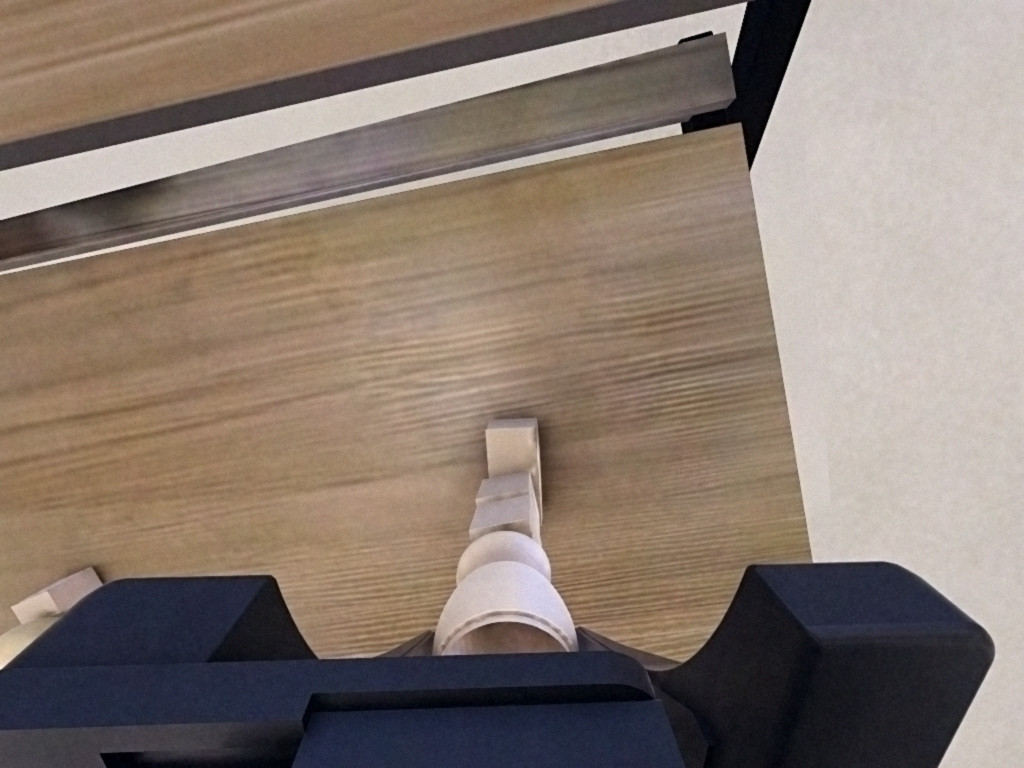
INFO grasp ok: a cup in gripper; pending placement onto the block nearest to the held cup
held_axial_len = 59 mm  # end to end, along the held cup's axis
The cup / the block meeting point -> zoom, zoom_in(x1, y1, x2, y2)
zoom_in(410, 470, 610, 670)
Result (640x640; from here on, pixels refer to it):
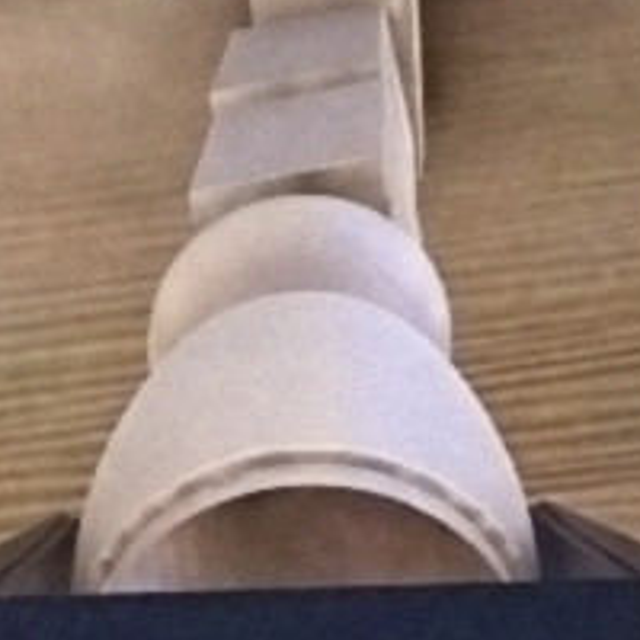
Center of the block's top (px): (305, 272)
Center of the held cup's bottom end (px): (300, 335)
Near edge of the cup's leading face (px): (317, 192)
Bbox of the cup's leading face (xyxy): [150, 193, 449, 473]
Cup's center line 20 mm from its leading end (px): (302, 427)
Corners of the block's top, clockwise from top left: (182, 196), (381, 157), (426, 346), (231, 383)
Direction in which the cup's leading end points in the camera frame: [-0.03, -0.12, 0.99]
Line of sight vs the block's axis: 30.1°
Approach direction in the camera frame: [0.05, -0.14, 0.99]

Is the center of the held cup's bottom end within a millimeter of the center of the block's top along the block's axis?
No
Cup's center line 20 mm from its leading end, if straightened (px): (289, 430)
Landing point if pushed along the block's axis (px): (305, 289)
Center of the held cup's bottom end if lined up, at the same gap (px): (299, 317)

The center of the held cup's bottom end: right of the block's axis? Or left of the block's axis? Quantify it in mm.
0.4 mm right

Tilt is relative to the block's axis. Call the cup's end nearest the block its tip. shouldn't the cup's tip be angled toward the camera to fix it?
yes

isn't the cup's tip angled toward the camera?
no

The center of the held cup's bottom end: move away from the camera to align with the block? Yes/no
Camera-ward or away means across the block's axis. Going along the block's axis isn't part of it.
No

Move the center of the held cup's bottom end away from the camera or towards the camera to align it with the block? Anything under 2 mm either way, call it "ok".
Towards

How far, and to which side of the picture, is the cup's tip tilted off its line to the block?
4.6° to the left

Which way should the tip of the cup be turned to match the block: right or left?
Right
